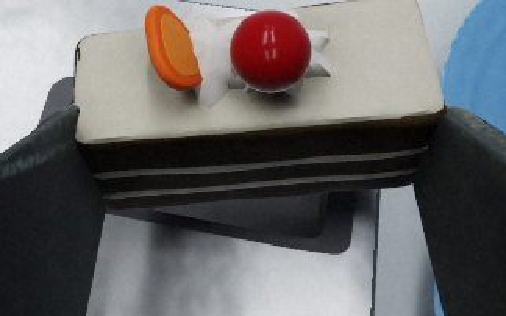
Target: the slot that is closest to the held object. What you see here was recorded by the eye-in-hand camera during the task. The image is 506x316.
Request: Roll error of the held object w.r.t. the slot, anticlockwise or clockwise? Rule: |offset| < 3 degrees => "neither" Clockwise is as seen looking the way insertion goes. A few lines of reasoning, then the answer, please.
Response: Across its lower end, its midline runs from (106, 158) to (399, 130)
Matched to the slot, that would run from (111, 124) to (402, 164)
So it's rolled about 14° anticlockwise
Answer: anticlockwise
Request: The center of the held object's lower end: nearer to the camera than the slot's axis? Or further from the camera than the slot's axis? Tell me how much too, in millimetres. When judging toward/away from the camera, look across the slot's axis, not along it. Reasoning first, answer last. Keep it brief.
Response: Lower end at (254, 144), slot at (194, 157)
Gap along the axis ≈ 24.7 mm
Pushed straight in, it lands at (253, 178)
Its miss has a component of 25.8 px nearer to the camera
Scale that way ≈ 3.95 px/mm
Offset = 25.8 / 3.95 = 6.5 mm
Answer: nearer, 6.5 mm
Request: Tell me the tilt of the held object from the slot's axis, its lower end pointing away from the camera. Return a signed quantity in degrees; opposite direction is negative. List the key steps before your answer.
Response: Lower end at (254, 144)
50 mm back along its center line: (255, 22)
If it were straight, that would be at (260, 35)
The difference has a component of 13.3 px further from the camera
At about 5.48 px/mm, that's 13.3 / 5.48 = 2.4 mm
Its top leans asin(2.4 / 50) = 3° that way, so its lower end points nearer to the camera
Answer: -3
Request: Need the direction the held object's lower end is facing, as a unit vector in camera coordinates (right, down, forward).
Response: [-0.01, 0.59, 0.81]
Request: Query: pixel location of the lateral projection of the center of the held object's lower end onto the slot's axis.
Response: (188, 120)
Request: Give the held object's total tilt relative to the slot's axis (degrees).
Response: 3 degrees
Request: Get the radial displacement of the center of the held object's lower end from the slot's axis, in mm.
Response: 15.8 mm
